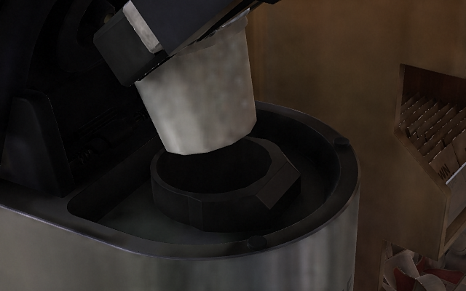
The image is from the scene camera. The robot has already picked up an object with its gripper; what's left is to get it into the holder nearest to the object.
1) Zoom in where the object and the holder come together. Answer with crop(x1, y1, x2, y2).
crop(120, 0, 340, 220)
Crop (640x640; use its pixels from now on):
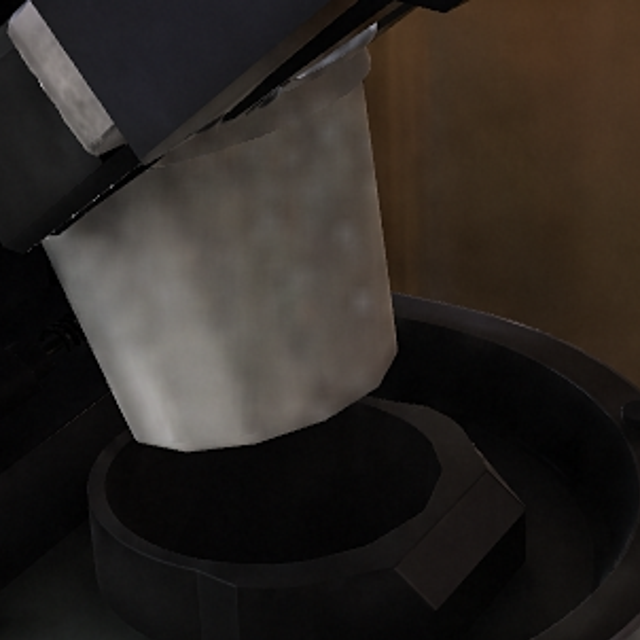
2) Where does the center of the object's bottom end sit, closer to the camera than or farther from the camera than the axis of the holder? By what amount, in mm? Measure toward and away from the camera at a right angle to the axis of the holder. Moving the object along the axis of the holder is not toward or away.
Farther, 0.1 mm
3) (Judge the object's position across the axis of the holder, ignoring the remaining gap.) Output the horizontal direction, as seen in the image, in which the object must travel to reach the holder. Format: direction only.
right
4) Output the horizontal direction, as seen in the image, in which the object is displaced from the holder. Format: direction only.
left
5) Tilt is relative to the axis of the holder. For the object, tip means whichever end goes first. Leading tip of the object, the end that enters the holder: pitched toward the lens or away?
Toward the lens
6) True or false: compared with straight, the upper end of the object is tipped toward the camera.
False
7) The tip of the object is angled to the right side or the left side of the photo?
It is angled to the right side.
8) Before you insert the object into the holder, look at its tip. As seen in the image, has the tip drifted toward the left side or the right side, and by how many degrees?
The right side, 12 degrees
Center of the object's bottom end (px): (261, 390)
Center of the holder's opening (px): (273, 474)
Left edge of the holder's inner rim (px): (105, 484)
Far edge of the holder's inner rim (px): (268, 394)
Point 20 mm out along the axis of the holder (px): (266, 345)
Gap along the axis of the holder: 13.3 mm
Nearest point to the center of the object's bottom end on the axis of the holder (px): (268, 390)
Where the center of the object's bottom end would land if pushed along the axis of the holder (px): (266, 474)
